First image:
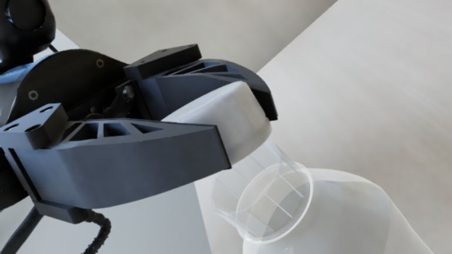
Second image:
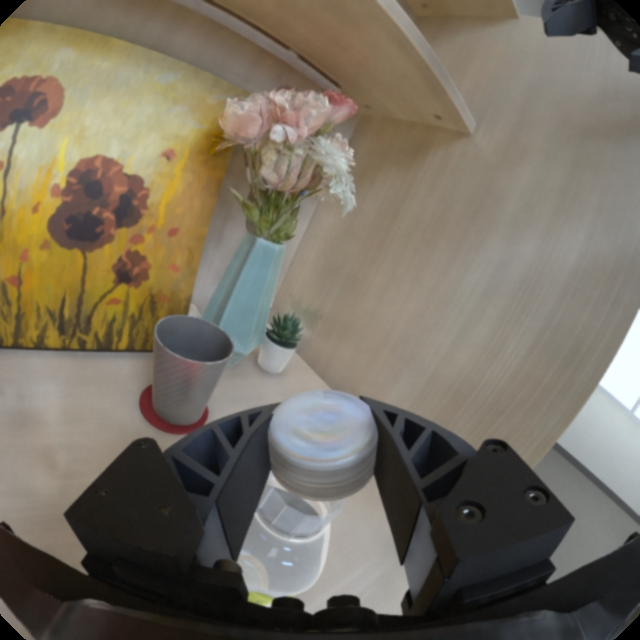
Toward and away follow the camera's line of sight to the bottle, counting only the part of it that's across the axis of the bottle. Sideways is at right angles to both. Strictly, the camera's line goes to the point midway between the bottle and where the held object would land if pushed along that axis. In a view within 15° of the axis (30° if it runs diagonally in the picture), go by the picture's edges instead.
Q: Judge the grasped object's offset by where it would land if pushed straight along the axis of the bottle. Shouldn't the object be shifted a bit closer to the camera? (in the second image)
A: Yes
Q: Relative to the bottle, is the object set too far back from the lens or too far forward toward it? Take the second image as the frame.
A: Too far back from the lens, 1.6 mm.
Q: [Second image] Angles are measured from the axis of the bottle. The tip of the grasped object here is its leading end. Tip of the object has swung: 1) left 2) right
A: 2
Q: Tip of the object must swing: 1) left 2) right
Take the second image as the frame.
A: 1
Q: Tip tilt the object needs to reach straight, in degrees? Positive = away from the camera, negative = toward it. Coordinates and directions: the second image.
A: -13°
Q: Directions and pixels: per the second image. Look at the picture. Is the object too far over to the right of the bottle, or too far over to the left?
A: left
